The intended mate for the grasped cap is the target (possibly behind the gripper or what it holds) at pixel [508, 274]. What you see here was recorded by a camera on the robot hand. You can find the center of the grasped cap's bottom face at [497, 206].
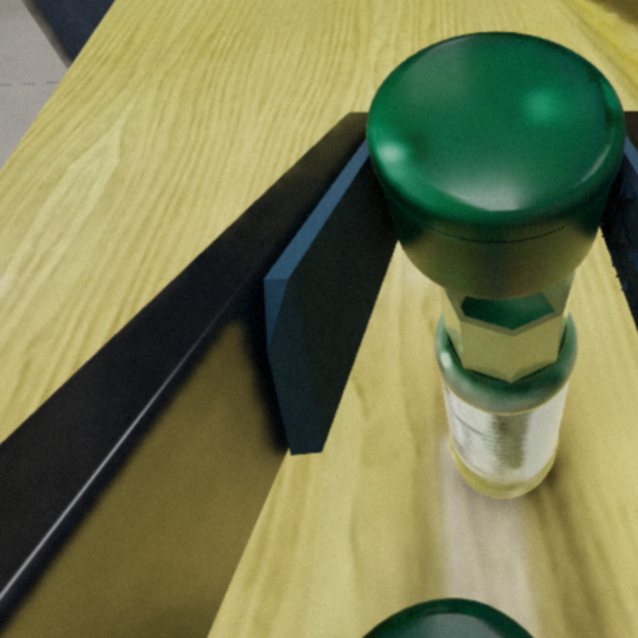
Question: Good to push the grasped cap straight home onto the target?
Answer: Not yet. Swing the grasped cap's top 9° away from the viewer, pivoting on its leading end. Shift the grasped cap 2.2 mm to the right and 5.4 mm away from the viewer. Then guide it straight on.
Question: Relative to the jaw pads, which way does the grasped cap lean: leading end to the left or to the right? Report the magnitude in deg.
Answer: 0°
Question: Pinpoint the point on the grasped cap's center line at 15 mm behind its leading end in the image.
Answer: [496, 148]
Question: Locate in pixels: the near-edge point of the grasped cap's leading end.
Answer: [495, 301]
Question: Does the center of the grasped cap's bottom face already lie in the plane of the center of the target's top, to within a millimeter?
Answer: no
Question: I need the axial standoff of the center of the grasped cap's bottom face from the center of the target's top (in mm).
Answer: 27.1 mm
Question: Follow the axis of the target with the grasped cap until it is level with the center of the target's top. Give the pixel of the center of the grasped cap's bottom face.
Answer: [497, 296]
